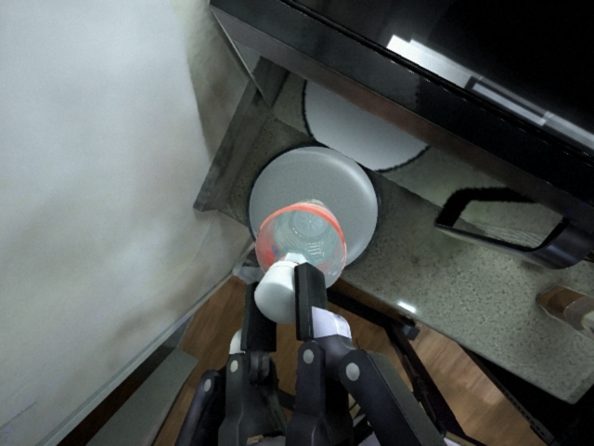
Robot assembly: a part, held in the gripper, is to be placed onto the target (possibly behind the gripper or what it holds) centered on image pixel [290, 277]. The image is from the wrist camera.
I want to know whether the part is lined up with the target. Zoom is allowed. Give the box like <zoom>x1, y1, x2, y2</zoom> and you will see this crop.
<zoom>230, 230, 330, 330</zoom>
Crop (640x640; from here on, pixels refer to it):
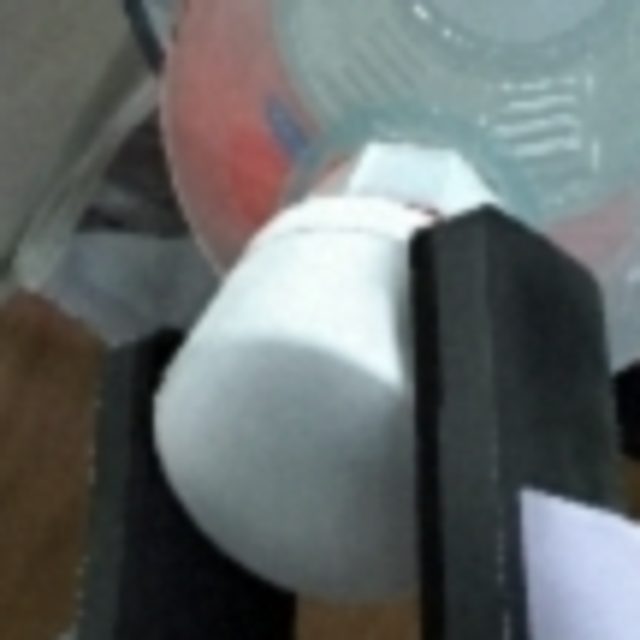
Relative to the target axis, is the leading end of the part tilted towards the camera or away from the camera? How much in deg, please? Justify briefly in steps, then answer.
Leading end at (380, 331)
20 mm back along its center line: (303, 474)
If it were straight, that would be at (349, 426)
The difference has a component of 67.1 px away from the camera
At about 10.91 px/mm, that's 67.1 / 10.91 = 6.2 mm
Its back end leans asin(6.2 / 20) = 18° that way, so its leading end points towards the camera
Final answer: towards, 18°
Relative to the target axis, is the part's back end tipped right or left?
left
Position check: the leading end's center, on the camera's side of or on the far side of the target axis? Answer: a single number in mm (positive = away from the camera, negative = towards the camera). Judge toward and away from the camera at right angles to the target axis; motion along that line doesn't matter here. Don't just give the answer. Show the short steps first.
Leading end at (380, 331), target at (387, 300)
Gap along the axis ≈ 8.7 mm
Pushed straight on, it lands at (391, 298)
Its miss has a component of 3.2 px towards the camera
Scale that way ≈ 9.08 px/mm
Offset = 3.2 / 9.08 = 0.4 mm
Final answer: -0.4
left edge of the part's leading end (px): (240, 268)
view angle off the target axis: 23°
